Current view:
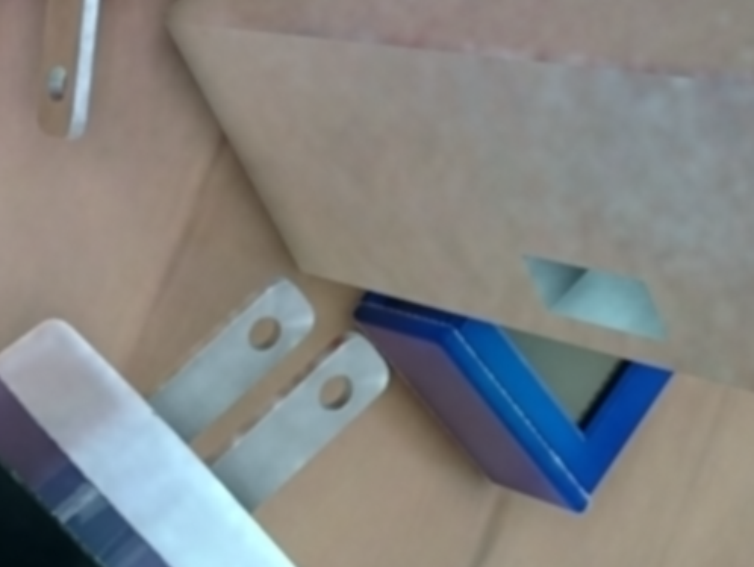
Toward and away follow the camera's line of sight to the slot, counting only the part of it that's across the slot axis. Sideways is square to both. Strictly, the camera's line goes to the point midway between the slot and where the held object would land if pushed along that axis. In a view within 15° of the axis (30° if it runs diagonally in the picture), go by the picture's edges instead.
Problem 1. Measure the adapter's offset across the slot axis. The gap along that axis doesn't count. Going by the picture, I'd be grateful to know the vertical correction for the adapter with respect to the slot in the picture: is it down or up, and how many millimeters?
Down, 14.0 mm
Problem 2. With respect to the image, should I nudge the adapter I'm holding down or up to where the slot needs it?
down
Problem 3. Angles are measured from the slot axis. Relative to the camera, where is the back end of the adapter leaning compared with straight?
Away from the camera
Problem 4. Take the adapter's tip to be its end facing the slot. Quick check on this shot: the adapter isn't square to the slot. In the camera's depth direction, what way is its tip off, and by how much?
Toward the camera, 16°
